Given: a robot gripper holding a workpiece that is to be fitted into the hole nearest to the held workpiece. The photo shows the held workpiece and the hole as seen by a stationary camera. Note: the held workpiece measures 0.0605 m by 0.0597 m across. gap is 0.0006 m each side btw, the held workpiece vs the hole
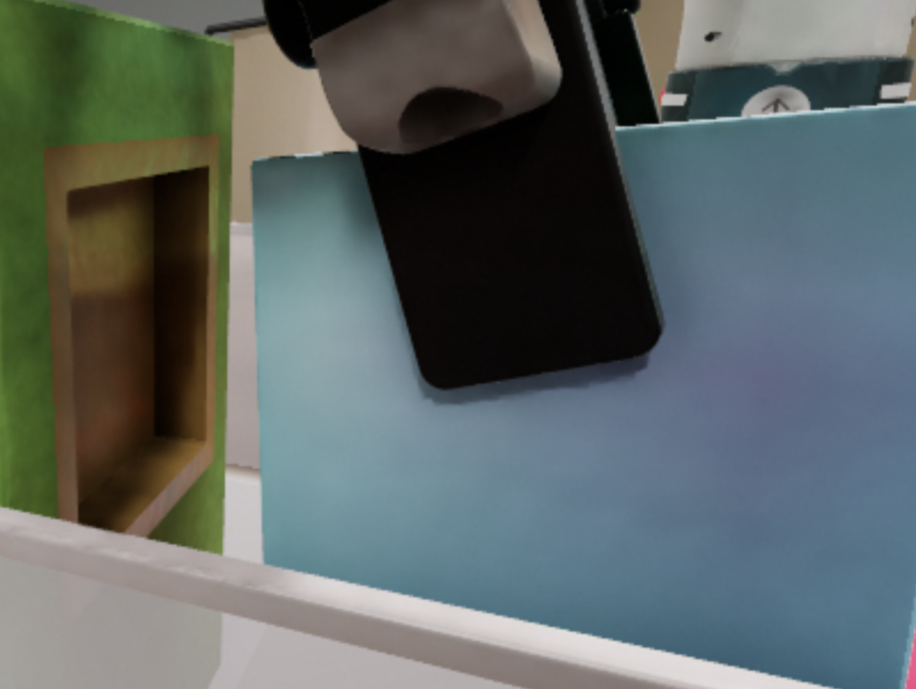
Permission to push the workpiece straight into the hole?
Not yet. Tilt the workpiece's tail end 10.5° farther from the camera, pivoting on its leading end. Move the workpiece 3.5 mm down in the image and 2.5 mm farther from the camera. Then guide it straight in.

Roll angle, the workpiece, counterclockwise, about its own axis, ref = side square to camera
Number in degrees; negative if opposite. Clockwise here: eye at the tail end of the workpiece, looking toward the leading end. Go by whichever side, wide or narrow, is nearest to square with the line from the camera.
13.9
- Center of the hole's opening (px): (152, 347)
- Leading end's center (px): (337, 346)
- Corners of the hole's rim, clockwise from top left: (66, 190), (209, 165), (205, 444), (80, 579)
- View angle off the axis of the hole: 68.1°
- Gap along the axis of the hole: 32.5 mm
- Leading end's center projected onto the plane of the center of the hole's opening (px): (149, 328)
